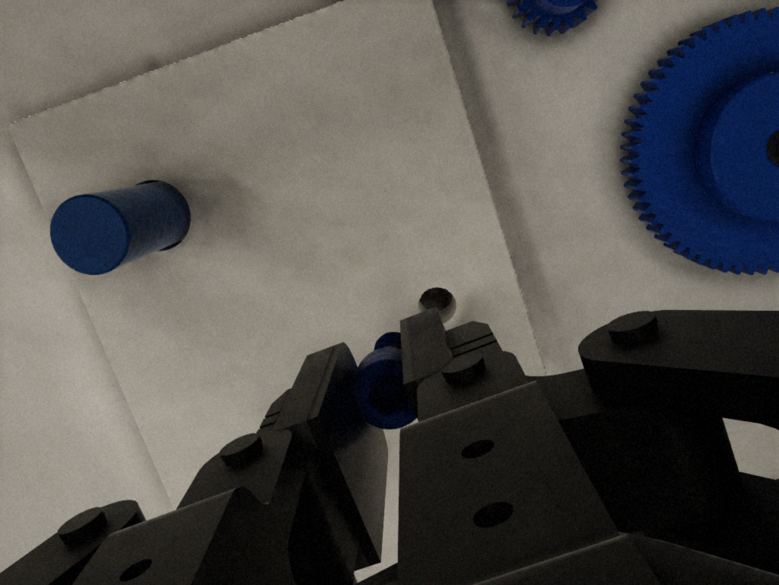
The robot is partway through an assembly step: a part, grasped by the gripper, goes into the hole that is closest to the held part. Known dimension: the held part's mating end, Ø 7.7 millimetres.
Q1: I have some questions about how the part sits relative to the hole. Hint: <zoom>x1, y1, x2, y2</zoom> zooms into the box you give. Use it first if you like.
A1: <zoom>330, 230, 530, 430</zoom>
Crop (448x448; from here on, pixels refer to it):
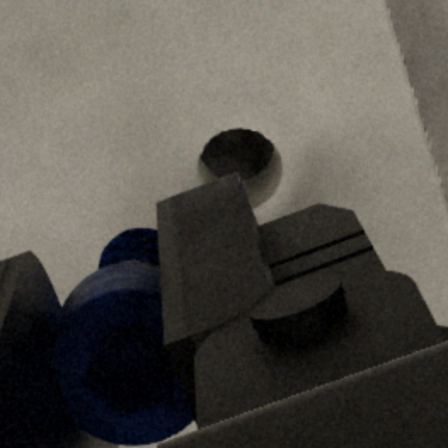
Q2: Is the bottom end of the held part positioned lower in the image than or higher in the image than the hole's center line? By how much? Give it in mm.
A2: Lower, 1.2 mm
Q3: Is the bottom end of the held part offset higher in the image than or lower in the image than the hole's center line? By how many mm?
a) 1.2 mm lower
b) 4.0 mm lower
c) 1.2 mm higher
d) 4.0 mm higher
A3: a
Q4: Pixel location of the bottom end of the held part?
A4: (142, 267)
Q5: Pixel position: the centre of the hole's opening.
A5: (239, 169)
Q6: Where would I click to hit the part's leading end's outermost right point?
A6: (186, 267)
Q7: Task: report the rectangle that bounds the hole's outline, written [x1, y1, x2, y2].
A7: [198, 129, 281, 209]
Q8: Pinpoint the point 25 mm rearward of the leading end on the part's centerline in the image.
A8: (132, 362)
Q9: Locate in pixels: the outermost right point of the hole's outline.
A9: (281, 170)
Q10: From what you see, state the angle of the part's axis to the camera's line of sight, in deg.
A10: 16°
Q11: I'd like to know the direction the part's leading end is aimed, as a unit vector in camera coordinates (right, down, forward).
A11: [0.04, -0.20, 0.98]
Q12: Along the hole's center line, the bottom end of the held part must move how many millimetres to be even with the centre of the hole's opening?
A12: Unclear from nearly end-on: about 30 to 48 mm. A side view would settle it.
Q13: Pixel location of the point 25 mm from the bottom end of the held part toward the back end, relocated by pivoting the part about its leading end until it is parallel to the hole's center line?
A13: (133, 366)
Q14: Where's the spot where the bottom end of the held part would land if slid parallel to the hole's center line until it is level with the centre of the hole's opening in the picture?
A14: (150, 179)
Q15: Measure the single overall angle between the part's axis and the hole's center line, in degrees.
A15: 1°
